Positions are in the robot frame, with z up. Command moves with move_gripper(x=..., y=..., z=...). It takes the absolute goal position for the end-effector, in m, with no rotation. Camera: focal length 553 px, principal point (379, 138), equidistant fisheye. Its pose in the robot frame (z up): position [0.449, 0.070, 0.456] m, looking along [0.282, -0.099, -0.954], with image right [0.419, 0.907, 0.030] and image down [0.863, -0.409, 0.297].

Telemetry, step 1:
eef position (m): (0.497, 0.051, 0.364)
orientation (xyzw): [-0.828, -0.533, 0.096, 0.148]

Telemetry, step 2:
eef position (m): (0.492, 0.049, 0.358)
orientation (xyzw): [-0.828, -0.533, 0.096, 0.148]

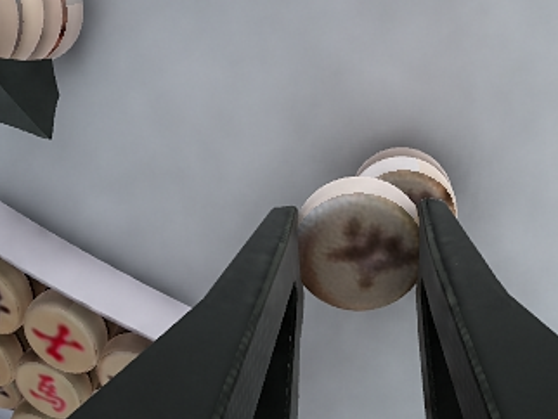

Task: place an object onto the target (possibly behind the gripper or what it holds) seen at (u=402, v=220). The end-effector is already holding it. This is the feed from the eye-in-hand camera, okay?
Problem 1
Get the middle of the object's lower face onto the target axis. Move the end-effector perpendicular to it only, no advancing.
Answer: move_gripper(x=0.501, y=0.056, z=0.358)
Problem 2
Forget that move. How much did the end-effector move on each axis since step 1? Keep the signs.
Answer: (-0.005, -0.002, -0.006)
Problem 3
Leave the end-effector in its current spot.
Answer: move_gripper(x=0.492, y=0.049, z=0.358)
